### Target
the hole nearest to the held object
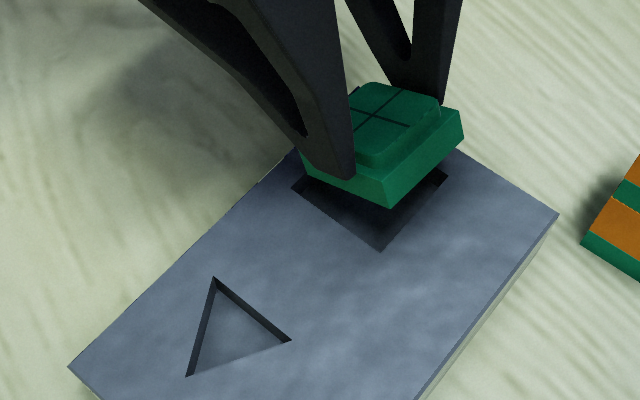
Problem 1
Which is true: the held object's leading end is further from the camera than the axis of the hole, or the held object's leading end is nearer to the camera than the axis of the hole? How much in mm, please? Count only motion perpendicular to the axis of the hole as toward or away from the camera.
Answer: 2.9 mm further

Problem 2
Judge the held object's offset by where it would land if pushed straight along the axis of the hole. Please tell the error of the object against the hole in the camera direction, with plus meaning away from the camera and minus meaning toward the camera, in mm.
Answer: +2.9 mm

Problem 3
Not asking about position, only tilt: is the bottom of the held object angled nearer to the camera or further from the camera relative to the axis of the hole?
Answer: Nearer

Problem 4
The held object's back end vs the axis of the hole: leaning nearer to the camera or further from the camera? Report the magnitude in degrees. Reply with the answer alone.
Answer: 17° further

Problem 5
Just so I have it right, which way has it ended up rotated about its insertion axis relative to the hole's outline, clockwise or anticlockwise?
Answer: Clockwise

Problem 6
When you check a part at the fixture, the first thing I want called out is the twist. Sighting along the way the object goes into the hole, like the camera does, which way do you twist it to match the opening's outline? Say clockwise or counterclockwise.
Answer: counterclockwise

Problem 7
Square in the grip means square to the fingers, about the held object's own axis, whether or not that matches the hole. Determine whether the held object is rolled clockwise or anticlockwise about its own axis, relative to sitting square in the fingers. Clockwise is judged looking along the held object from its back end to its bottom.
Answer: Anticlockwise

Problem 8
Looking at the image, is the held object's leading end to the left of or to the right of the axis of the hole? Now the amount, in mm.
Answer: 3.3 mm right

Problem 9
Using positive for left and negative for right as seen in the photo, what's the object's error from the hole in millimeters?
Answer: -3.3 mm
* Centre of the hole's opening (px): (369, 181)
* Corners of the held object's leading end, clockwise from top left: (307, 174), (379, 112), (465, 138), (390, 209)
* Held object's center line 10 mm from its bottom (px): (376, 128)
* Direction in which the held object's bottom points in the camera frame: [0.28, 0.73, 0.62]
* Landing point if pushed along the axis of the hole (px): (382, 174)
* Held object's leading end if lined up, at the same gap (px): (371, 164)
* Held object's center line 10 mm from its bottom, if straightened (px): (387, 135)
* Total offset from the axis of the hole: 4.3 mm
